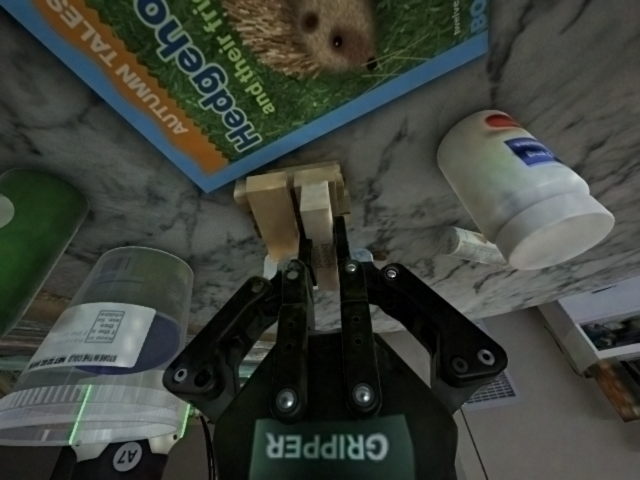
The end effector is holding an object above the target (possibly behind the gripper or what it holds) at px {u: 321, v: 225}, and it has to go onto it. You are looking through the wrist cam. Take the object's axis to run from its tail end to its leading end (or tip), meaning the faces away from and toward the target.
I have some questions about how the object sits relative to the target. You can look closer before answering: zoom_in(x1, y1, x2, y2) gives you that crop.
zoom_in(230, 120, 410, 300)
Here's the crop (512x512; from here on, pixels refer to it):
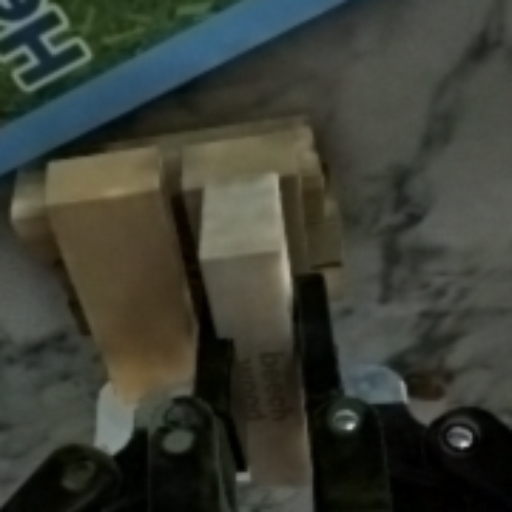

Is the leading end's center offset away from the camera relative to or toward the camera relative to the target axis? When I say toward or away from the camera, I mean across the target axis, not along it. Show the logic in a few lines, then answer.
Leading end at (262, 308), target at (260, 301)
Gap along the axis ≈ 6.7 mm
Pushed straight on, it lands at (259, 288)
Its miss has a component of 12.4 px toward the camera
Scale that way ≈ 2.79 px/mm
Offset = 12.4 / 2.79 = 4.4 mm
Final answer: Toward

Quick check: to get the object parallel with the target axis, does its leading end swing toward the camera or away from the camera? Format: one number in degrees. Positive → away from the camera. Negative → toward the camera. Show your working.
If it were straight, the object would be seen about 48° from end-on
It's seen about 43° from end-on
Its tail end leans 48 - 43 = 5° toward the camera, so its leading end points away from the camera
Final answer: -5

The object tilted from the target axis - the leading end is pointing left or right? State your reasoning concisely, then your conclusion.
Leading end at (262, 308)
20 mm back along its center line: (263, 370)
If it were straight, that would be at (272, 375)
The difference has a component of 8.6 px left
At about 4.56 px/mm, that's 8.6 / 4.56 = 1.9 mm
Its tail end leans asin(1.9 / 20) = 5° that way, so its leading end points right
Final answer: Right

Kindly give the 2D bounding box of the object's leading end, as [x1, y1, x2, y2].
[202, 170, 308, 411]

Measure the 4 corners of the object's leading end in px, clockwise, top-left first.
(202, 179), (276, 170), (308, 406), (252, 411)

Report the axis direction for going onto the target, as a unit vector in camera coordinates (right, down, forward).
[-0.10, -0.76, 0.64]

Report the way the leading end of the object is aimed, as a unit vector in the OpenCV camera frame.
[0.00, -0.71, 0.71]
